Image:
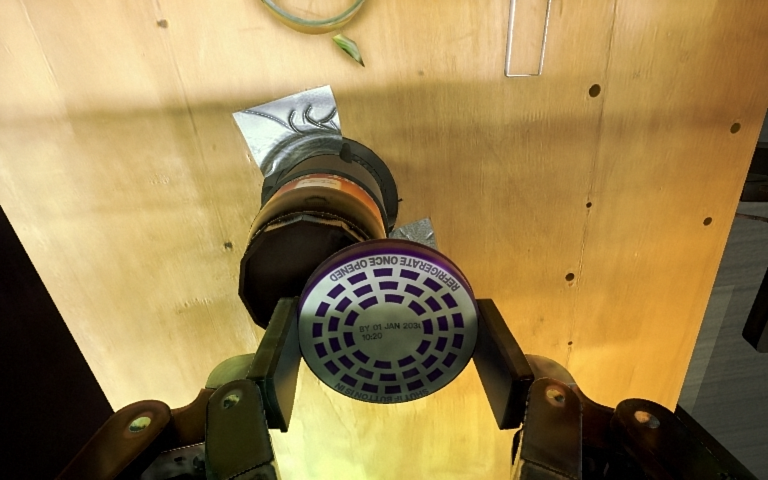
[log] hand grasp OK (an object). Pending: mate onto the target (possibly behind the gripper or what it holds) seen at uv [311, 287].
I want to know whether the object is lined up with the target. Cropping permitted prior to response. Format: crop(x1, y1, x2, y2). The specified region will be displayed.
crop(70, 30, 520, 480)
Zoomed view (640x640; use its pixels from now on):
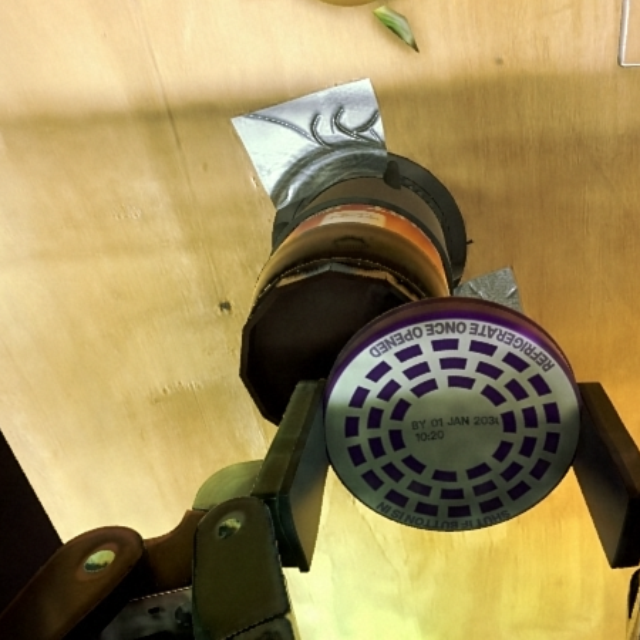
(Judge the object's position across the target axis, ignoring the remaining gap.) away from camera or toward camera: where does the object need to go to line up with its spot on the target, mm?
toward camera, 2.4 mm
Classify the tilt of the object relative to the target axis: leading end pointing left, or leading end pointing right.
right
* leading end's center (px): [451, 412]
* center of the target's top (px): [343, 366]
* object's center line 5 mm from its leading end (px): [452, 424]
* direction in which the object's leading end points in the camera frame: [-0.02, -0.37, 0.93]
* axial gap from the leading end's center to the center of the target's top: 20.2 mm
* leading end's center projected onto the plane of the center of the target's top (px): [444, 373]
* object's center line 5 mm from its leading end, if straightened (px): [453, 424]
